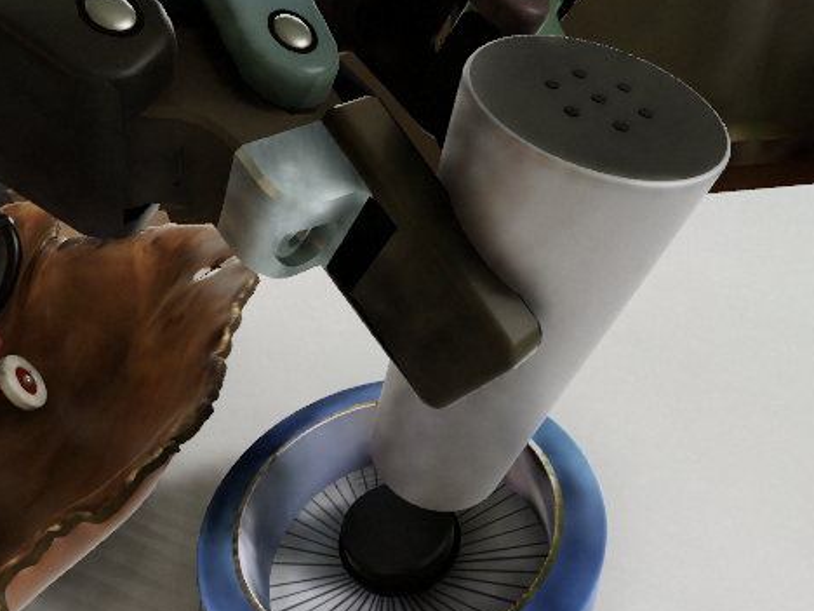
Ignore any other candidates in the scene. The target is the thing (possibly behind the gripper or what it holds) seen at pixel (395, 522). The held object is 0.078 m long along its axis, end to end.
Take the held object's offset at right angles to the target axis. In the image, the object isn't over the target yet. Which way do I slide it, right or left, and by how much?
Left, 13.6 mm

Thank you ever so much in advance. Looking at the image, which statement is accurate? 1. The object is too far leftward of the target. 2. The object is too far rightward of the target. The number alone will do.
2

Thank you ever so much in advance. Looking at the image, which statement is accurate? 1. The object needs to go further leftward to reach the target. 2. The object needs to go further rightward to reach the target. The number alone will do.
1

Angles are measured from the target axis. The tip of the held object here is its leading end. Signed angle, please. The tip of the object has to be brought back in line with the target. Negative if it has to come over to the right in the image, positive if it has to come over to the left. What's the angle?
-16°

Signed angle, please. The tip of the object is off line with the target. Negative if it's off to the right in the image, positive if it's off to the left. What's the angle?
16°

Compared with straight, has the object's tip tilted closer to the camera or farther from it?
Farther from the camera.
